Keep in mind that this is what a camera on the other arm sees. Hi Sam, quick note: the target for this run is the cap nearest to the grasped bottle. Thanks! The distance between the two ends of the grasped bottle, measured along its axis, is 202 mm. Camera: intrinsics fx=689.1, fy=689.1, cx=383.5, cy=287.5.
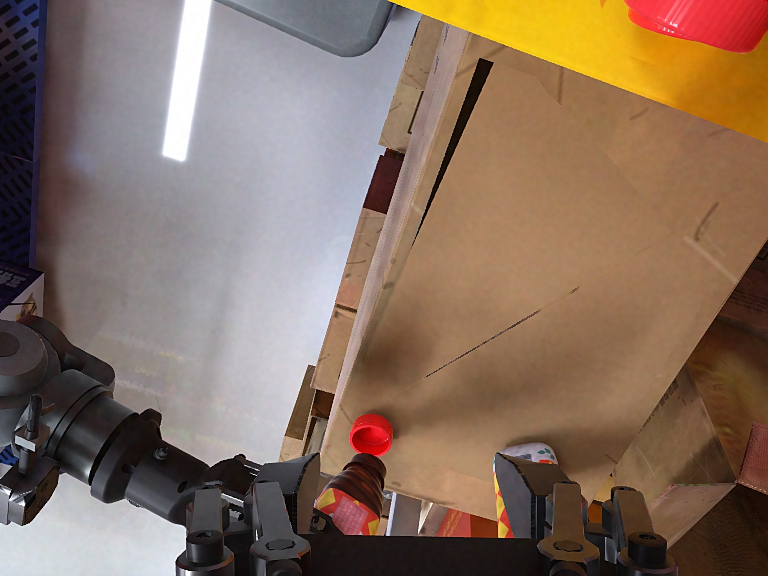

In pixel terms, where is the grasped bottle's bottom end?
(368, 468)

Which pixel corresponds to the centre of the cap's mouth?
(370, 441)

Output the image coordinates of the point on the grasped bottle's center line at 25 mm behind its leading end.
(359, 487)

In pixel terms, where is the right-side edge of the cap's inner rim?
(388, 444)

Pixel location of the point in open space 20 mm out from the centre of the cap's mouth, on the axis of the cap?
(367, 456)

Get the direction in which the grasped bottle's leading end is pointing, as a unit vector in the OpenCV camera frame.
[0.31, -0.44, 0.84]

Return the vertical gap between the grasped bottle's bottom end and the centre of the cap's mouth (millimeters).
32 mm

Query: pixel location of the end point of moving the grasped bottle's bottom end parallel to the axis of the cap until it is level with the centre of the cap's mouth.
(372, 443)

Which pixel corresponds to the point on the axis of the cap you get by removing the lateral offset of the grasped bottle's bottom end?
(365, 466)

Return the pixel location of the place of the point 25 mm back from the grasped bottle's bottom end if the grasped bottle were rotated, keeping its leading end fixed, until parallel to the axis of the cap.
(364, 489)

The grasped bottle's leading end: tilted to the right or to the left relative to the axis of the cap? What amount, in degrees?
right, 12°

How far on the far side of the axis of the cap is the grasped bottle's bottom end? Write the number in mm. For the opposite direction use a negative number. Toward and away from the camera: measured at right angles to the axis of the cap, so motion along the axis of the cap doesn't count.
+2

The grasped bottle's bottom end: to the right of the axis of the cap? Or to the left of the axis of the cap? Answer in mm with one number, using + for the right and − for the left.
+2

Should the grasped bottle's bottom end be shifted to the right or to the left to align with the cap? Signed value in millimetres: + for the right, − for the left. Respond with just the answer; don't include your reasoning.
-2
